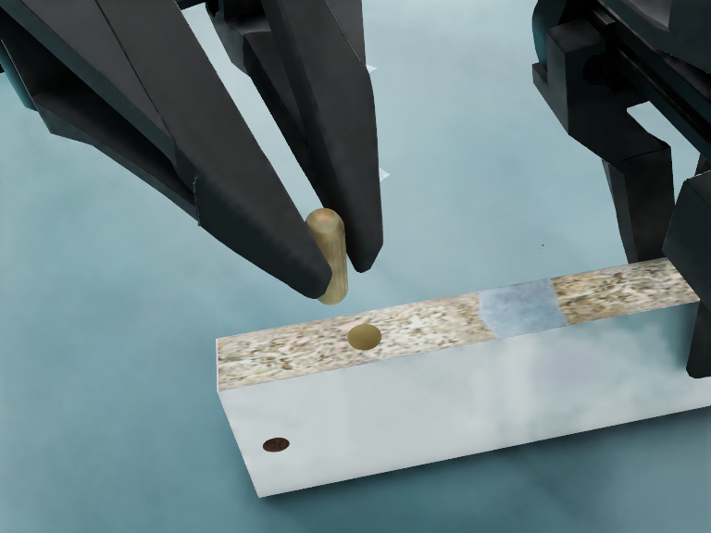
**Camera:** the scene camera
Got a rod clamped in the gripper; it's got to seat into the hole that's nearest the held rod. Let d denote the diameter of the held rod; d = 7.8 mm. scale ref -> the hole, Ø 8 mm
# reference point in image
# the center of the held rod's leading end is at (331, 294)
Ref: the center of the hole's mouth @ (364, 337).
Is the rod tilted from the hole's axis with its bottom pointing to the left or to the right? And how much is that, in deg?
0.6 degrees left

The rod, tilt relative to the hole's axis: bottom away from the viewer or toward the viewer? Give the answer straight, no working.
Away

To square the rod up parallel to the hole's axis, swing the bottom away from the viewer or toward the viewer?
Toward

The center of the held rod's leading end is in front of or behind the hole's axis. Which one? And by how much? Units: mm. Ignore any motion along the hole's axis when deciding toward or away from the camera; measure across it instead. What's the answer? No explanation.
0 mm
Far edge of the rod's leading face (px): (330, 280)
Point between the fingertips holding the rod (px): (335, 244)
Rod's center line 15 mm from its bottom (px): (326, 252)
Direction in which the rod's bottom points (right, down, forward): [0.03, 0.59, 0.81]

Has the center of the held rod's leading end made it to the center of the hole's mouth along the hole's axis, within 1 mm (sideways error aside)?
No
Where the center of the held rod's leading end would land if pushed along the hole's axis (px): (336, 340)
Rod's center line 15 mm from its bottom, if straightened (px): (325, 242)
